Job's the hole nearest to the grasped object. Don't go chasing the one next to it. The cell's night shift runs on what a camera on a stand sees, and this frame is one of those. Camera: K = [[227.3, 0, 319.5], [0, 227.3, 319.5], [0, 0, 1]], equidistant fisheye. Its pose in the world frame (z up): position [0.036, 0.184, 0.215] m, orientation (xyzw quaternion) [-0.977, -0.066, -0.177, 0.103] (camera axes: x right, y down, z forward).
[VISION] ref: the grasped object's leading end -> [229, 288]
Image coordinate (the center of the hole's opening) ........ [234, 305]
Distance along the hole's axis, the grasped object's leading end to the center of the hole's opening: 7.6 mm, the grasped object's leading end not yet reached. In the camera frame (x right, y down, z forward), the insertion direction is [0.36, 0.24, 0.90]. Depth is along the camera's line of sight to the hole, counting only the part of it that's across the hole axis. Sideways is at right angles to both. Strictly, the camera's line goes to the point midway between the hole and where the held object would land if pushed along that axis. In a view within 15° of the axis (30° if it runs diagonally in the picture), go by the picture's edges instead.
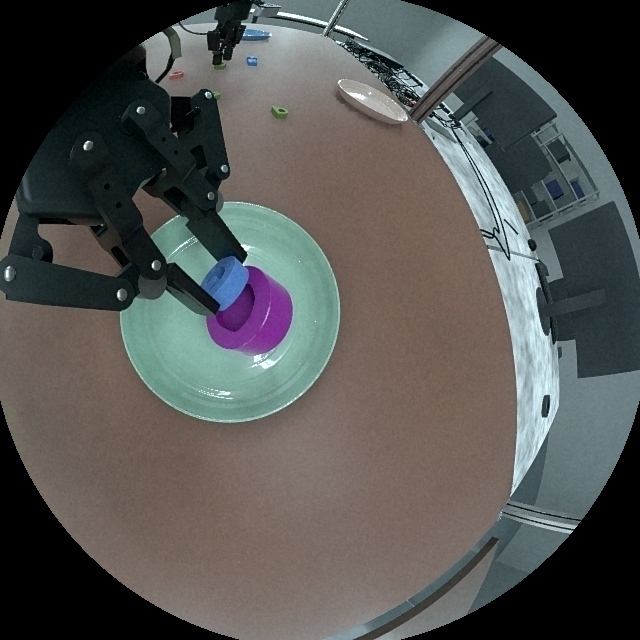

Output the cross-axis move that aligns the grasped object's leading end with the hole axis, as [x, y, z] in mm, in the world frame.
[-0.7, -8.1, -0.6]

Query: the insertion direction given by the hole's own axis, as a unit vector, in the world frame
[0.67, 0.00, -0.74]

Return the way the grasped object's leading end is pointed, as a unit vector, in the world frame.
[0.75, -0.26, -0.60]

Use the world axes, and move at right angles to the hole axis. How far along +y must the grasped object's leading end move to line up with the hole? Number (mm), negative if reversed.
-8

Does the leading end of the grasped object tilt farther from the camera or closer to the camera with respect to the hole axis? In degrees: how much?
14° closer

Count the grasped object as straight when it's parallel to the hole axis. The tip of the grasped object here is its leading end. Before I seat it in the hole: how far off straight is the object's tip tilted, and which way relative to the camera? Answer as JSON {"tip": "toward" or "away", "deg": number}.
{"tip": "toward", "deg": 14}

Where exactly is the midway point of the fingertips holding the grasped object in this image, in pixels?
[221, 283]

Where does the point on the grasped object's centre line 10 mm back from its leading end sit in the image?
[218, 278]

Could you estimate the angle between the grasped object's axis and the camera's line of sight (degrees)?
64

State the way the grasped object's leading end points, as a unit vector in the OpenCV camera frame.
[0.46, 0.49, 0.74]

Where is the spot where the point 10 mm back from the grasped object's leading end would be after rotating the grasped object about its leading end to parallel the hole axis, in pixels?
[218, 282]

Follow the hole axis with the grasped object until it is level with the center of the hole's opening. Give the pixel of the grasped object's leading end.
[237, 292]

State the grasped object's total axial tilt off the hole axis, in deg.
18
